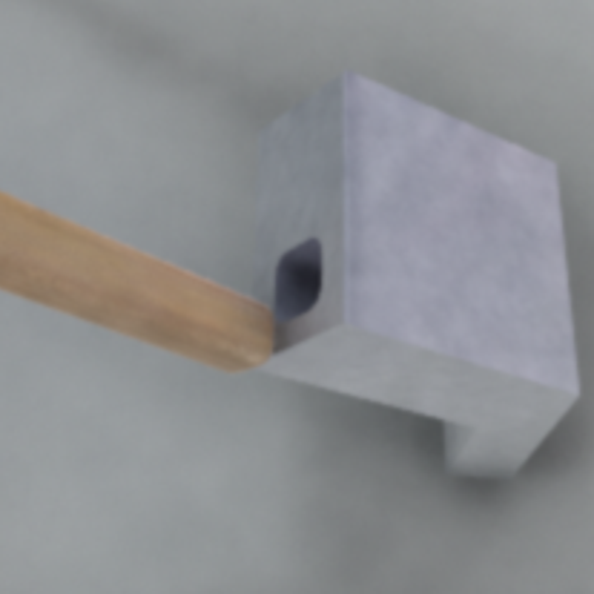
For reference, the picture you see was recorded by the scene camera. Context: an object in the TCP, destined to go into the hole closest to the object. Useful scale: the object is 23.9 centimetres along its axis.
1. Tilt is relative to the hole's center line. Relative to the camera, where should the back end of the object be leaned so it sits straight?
Away from the camera
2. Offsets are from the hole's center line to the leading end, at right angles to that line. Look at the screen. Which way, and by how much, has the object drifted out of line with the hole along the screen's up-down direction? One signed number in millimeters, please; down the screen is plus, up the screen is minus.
+8 mm
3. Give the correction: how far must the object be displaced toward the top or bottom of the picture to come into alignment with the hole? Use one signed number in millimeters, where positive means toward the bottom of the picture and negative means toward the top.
-8 mm
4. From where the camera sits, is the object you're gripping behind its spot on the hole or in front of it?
Behind
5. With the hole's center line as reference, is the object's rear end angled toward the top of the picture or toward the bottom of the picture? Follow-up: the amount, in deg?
5 deg up
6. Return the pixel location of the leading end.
[256, 342]
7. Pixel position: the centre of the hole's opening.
[297, 280]
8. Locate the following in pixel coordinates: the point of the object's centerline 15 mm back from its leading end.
[152, 301]
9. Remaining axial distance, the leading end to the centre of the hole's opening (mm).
1 mm
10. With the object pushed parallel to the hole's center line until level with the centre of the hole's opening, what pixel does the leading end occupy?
[264, 344]
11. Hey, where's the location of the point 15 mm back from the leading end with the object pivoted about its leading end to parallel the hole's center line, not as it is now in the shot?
[138, 309]
